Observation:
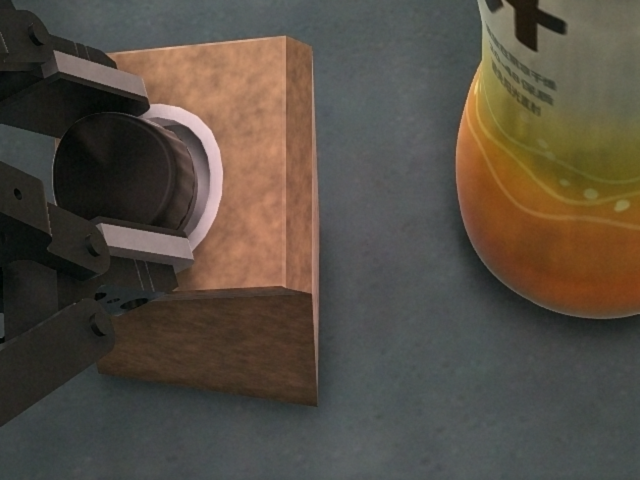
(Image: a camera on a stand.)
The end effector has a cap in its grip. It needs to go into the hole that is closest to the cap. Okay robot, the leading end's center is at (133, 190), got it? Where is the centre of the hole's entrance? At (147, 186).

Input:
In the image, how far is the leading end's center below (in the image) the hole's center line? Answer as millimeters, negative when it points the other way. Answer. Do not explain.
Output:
1.8
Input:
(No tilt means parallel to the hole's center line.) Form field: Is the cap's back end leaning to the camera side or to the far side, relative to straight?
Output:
The back end leans 9° to the camera side.
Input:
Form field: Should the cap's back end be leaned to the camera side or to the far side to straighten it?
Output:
The back end should be leaned 9° to the far side.
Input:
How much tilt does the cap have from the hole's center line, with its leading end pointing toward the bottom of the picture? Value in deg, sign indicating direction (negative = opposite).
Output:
6
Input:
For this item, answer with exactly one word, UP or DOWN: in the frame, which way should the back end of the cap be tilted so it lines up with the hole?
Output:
DOWN
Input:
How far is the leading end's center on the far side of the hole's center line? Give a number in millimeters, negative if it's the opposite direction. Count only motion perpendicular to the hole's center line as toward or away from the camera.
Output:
-0.5
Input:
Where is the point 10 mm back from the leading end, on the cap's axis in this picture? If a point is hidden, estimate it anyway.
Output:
(119, 181)
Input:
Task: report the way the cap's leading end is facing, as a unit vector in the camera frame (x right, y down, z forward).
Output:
[0.25, 0.18, 0.95]
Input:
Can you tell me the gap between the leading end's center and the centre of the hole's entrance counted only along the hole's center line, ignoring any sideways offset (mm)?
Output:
6.1
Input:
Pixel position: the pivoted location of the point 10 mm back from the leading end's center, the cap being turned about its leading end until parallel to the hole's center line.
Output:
(111, 184)
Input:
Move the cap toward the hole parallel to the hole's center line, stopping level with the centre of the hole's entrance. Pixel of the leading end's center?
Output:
(147, 194)
